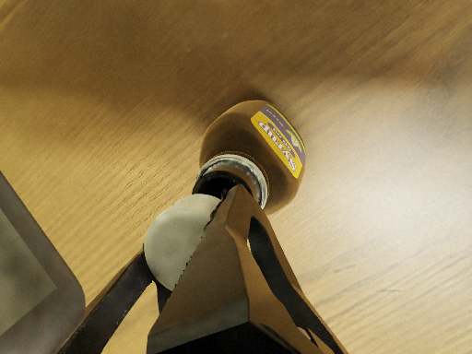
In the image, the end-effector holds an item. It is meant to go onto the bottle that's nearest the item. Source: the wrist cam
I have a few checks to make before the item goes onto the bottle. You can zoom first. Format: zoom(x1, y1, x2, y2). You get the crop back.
zoom(130, 130, 290, 290)
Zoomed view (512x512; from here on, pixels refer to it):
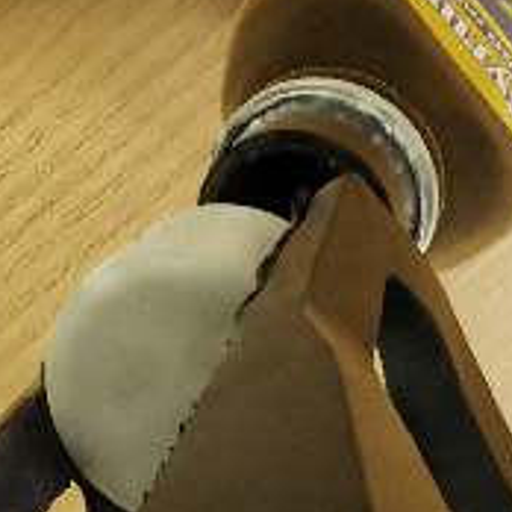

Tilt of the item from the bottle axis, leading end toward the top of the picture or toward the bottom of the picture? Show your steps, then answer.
Leading end at (235, 340)
10 mm back along its center line: (199, 375)
If it were straight, that would be at (204, 383)
The difference has a component of 7.1 px toward the top of the picture
At about 9.16 px/mm, that's 7.1 / 9.16 = 0.8 mm
Its tail end leans asin(0.8 / 10) = 5° that way, so its leading end points toward the bottom of the picture
So: down

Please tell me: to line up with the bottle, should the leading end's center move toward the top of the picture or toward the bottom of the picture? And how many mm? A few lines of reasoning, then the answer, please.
Leading end at (235, 340), bottle at (293, 230)
Gap along the axis ≈ 19.7 mm
Pushed straight on, it lands at (285, 268)
Its miss has a component of 38.4 px toward the bottom of the picture
Scale that way ≈ 7.94 px/mm
Offset = 38.4 / 7.94 = 4.8 mm
So: 4.8 mm up
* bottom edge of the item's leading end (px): (234, 469)
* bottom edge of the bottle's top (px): (294, 326)
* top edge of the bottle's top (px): (292, 130)
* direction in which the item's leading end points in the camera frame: [0.29, -0.23, 0.93]
